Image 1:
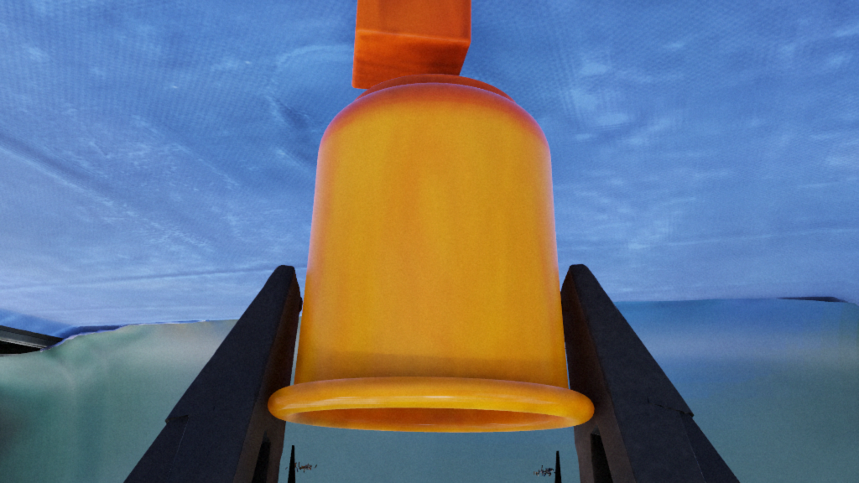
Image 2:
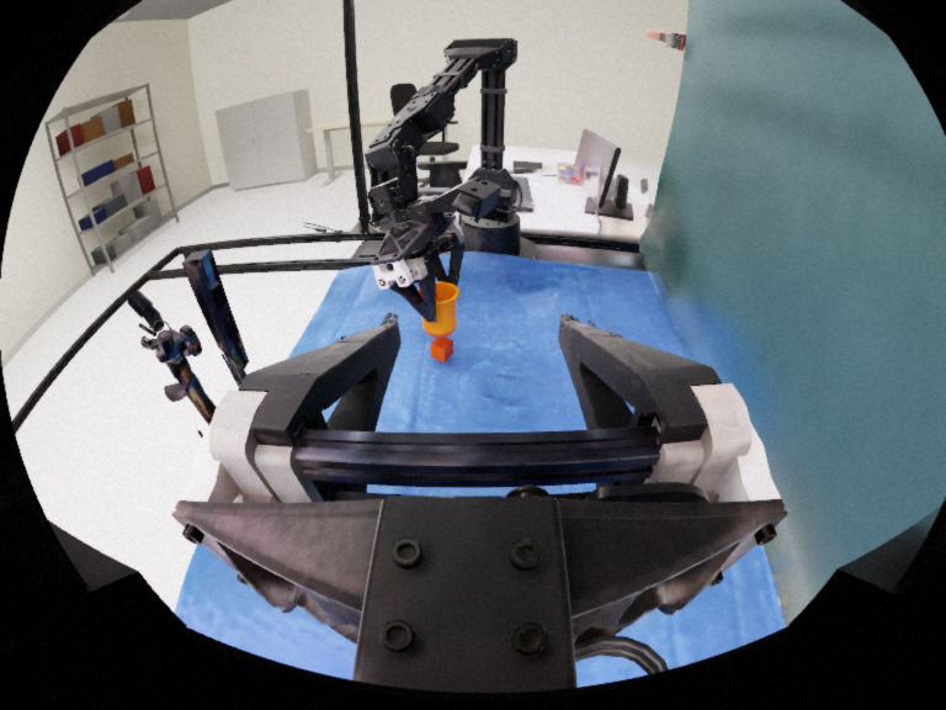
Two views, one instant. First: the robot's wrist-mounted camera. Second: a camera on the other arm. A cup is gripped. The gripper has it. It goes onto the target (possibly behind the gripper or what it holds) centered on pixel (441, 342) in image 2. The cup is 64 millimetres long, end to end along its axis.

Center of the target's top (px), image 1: [407, 67]
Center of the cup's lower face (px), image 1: [434, 121]
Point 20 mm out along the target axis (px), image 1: [404, 145]
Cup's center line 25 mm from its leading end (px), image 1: [433, 228]
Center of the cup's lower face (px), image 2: [440, 330]
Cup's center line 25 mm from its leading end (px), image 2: [439, 315]
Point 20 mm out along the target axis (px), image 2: [441, 331]
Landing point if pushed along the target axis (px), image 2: [440, 338]
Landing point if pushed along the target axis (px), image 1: [436, 57]

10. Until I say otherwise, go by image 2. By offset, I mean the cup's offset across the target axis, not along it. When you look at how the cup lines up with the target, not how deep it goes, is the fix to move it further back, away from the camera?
No

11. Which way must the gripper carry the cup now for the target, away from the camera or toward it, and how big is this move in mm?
Toward the camera, 7.9 mm.

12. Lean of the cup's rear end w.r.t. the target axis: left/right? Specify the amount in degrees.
Left, 1.3 deg

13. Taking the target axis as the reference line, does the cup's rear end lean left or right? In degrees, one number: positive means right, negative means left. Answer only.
-1.3

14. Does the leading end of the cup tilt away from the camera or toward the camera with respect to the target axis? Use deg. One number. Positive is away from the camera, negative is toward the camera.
-1.2
